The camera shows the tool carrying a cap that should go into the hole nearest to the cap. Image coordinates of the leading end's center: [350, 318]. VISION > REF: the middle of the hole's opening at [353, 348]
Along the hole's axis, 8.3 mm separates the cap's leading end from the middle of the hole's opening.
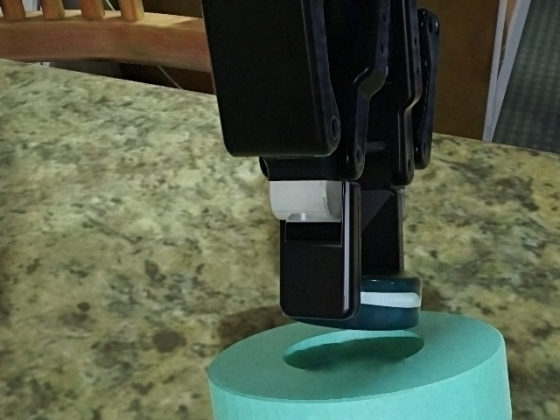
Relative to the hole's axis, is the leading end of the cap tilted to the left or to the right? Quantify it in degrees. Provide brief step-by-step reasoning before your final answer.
Leading end at [350, 318]
10 mm back along its center line: [352, 284]
If it were straight, that would be at [346, 285]
The difference has a component of 6.3 px to the right
At about 3.39 px/mm, that's 6.3 / 3.39 = 1.9 mm
Its tail end leans asin(1.9 / 10) = 11° that way, so its leading end points to the left
Final answer: 11° left
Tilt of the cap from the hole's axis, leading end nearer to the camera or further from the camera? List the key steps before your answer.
If it were straight, the cap would be seen about 76° from end-on
It's seen about 81° from end-on
Its tail end leans 81 - 76 = 5° further from the camera, so its leading end points nearer to the camera
Final answer: Nearer
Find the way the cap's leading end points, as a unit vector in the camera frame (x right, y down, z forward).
[-0.06, 1.00, 0.03]
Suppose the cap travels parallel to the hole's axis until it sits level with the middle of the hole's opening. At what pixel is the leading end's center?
[353, 345]
